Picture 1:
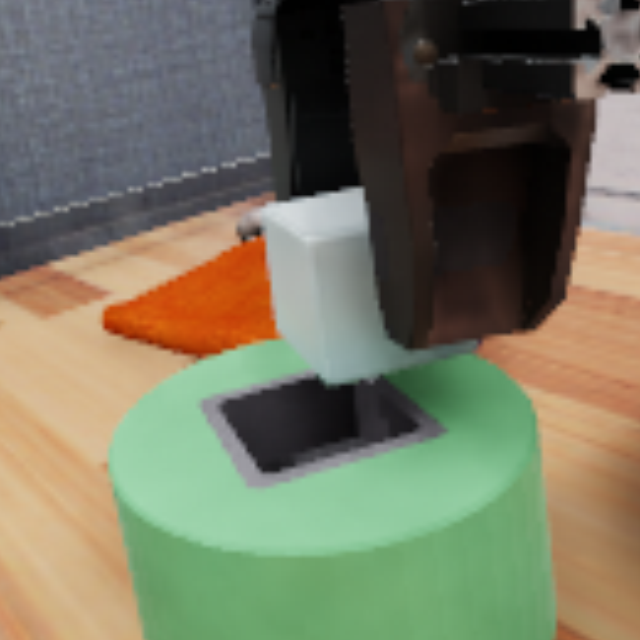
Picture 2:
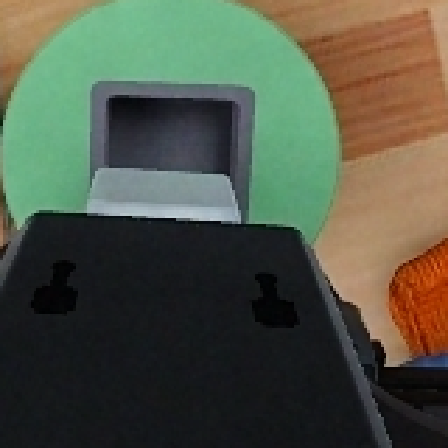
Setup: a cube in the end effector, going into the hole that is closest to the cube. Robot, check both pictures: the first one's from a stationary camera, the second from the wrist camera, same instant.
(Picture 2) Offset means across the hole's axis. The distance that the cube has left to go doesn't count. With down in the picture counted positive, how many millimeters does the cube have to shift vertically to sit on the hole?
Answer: -11 mm
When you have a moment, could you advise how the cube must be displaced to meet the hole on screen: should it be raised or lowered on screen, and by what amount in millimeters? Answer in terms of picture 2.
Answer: Raised, 11 mm
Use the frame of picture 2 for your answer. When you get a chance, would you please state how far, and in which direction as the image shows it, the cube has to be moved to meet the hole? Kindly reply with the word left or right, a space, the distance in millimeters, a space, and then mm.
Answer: right 2 mm
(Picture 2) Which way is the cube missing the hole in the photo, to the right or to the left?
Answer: It's missing it to the left.
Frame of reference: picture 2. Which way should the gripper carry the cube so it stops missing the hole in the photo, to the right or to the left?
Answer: It should carry it to the right.
